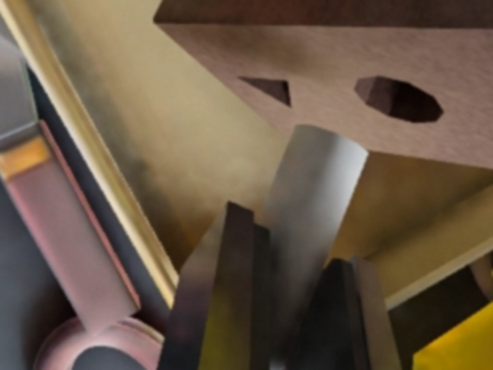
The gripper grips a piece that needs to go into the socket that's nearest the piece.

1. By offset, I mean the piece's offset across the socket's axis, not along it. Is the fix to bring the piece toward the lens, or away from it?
Away from the lens, 1.2 mm.
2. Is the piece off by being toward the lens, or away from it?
Toward the lens, 1.2 mm.
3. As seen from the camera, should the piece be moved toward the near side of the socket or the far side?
far
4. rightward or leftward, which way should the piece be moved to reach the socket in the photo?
rightward
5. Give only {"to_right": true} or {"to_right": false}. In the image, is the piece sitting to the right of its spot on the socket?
{"to_right": false}
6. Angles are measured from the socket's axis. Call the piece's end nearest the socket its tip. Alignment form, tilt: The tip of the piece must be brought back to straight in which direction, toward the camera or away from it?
The tip must be brought back 5° away from the camera.
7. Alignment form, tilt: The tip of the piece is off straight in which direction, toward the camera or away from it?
The tip is off straight by 5° toward the camera.
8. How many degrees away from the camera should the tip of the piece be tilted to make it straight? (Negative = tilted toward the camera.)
5°
